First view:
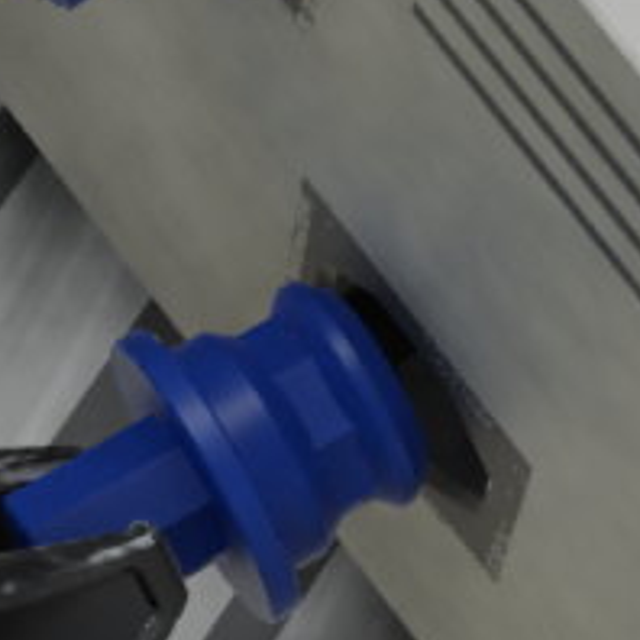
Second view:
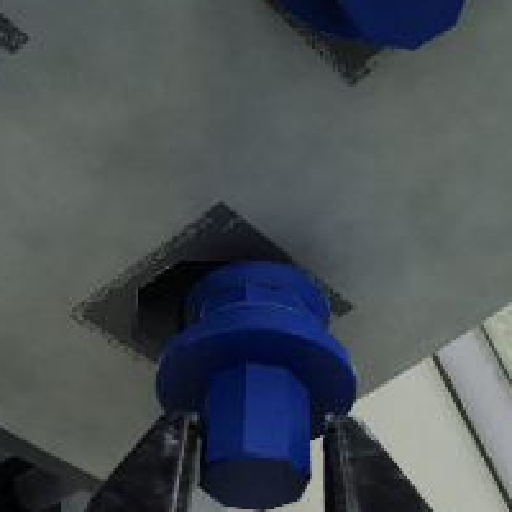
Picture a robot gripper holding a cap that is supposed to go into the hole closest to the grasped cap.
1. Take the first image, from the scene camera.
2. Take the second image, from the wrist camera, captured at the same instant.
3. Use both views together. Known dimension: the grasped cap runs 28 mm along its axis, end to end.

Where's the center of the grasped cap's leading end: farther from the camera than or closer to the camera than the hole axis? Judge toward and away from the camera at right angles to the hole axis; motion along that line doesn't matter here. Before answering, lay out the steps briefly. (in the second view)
The second view: leading end at (257,302), hole at (206,315)
The first view: leading end at (376,377), hole at (402,389)
Let g be the gap along the axis, d the offset away from the second view's camera, and s the offset to the right in the second view
s ≈ 6.9 mm
In the second view it looks -1.2 mm out along the axis: 0.73 g + 0.68 d - 0.03 s = -1.2
In the first view it looks -1.7 mm across the axis (down is positive): 0.91 d + 0.42 s = -1.7
Solving: g = 3.3 mm, d = -5.1 mm
Answer: closer
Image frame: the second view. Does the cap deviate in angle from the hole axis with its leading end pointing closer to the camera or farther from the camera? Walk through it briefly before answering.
Leading end at (257,302)
20 mm back along its center line: (255,426)
If it were straight, that would be at (276,428)
The difference has a component of 3.4 px closer to the camera
At about 5.07 px/mm, that's 3.4 / 5.07 = 0.7 mm
Its rear end leans asin(0.7 / 20) = 2° that way, so its leading end points farther from the camera
Answer: farther
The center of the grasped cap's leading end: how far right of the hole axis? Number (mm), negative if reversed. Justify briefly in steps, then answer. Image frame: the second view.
Leading end at (257,302), hole at (206,315)
Gap along the axis ≈ 3.3 mm
Pushed straight in, it lands at (255,284)
Its miss has a component of 52.1 px right
Scale that way ≈ 7.58 px/mm
Offset = 52.1 / 7.58 = 6.9 mm
Answer: 6.9
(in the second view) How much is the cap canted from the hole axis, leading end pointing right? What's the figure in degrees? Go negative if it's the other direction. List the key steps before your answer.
Leading end at (257,302)
20 mm back along its center line: (255,426)
If it were straight, that would be at (276,428)
The difference has a component of 20.6 px left
At about 9.13 px/mm, that's 20.6 / 9.13 = 2.3 mm
Its rear end leans asin(2.3 / 20) = 7° that way, so its leading end points right
Answer: 7
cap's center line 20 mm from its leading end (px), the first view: (135,515)
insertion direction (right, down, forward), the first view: [0.80, -0.54, 0.26]
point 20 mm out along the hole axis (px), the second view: (215,435)
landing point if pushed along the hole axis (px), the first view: (414,352)
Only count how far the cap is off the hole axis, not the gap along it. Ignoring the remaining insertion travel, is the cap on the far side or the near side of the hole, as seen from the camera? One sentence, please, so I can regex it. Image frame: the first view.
It is on the near side.
